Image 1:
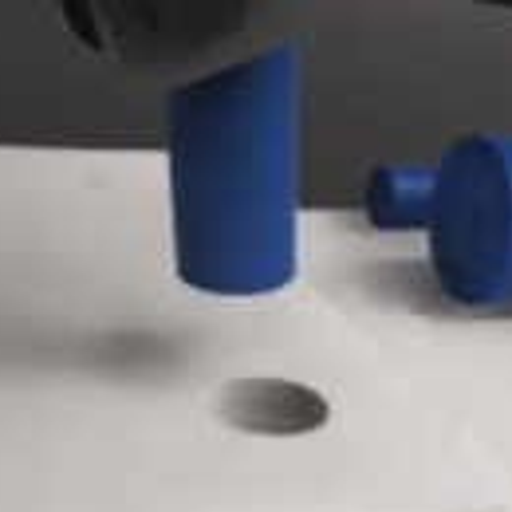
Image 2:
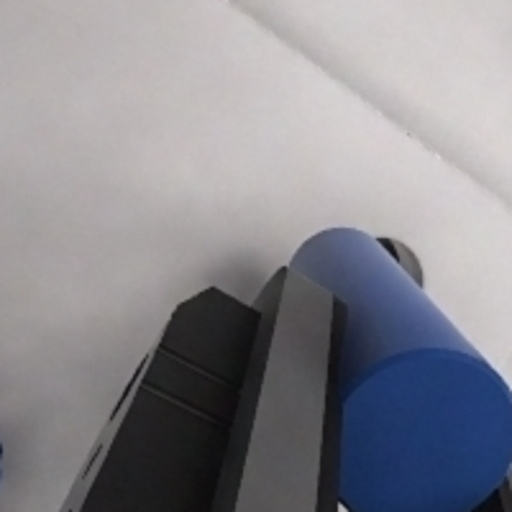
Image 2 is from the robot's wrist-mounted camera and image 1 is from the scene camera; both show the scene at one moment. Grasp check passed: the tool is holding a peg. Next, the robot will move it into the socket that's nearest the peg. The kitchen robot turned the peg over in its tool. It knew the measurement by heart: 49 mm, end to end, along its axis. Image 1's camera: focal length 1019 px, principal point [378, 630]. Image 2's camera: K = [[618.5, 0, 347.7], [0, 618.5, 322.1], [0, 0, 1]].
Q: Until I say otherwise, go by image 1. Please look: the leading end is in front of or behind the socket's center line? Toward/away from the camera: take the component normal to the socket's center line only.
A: Behind

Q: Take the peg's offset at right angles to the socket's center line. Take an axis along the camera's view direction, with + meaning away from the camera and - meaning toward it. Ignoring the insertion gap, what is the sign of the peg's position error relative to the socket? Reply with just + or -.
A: +

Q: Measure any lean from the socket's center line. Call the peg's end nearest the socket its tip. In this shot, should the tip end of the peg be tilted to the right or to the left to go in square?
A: It should be tilted to the left.
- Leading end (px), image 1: [236, 275]
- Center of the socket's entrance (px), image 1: [266, 403]
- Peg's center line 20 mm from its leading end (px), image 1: [231, 115]
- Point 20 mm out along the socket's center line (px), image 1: [279, 260]
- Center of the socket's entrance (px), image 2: [377, 286]
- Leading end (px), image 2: [340, 279]
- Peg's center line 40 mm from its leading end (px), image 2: [398, 396]
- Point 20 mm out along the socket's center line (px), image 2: [414, 317]
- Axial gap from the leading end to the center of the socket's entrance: 13.9 mm
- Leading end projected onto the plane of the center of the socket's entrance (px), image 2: [322, 261]
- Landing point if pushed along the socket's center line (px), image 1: [230, 369]

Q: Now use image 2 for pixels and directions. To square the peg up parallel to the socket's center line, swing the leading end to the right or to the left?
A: Left
